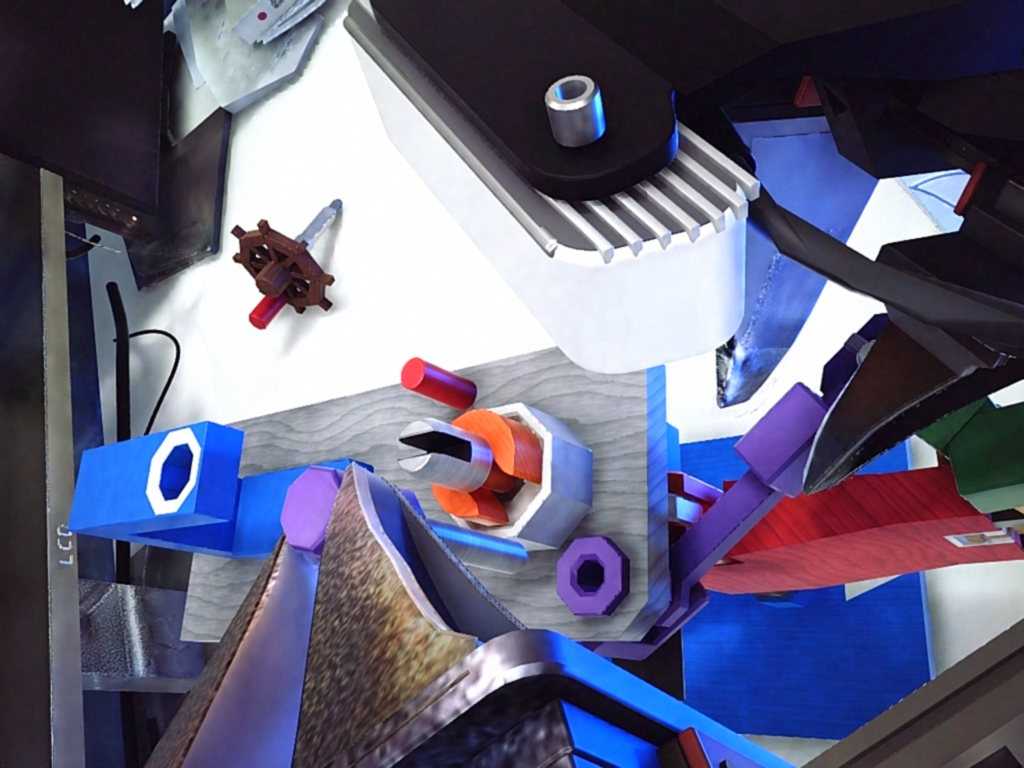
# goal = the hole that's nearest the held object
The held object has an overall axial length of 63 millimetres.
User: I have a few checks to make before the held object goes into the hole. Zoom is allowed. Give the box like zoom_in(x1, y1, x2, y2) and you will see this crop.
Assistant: zoom_in(400, 470, 660, 730)
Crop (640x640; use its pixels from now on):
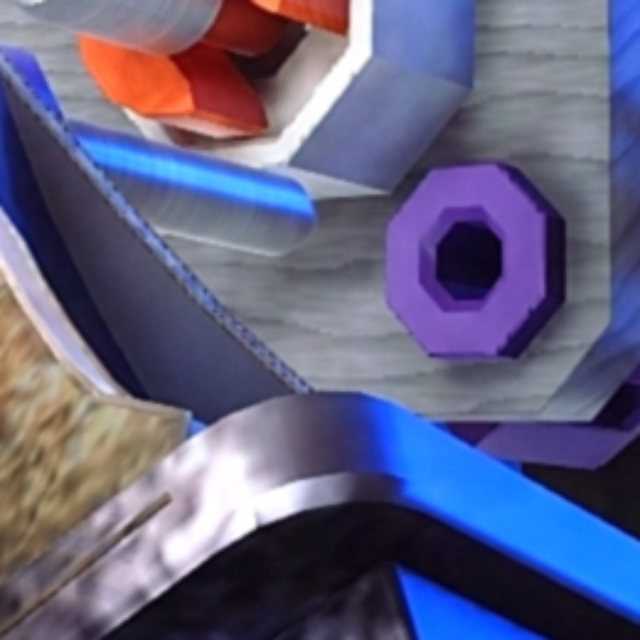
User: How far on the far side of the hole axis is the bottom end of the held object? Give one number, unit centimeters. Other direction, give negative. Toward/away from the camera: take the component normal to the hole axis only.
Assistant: +0.23
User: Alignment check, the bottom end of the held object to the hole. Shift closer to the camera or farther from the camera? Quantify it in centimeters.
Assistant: 0.23 cm closer
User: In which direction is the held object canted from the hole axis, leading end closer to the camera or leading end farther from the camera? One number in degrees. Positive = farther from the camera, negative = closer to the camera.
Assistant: +4
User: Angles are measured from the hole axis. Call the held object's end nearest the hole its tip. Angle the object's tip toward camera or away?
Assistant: toward
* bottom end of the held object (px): (298, 220)
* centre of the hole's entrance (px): (462, 258)
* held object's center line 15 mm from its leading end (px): (199, 196)
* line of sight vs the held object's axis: 34°
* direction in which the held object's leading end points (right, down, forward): [0.56, 0.29, 0.78]
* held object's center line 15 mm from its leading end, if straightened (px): (190, 195)
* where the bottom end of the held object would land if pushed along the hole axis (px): (442, 253)
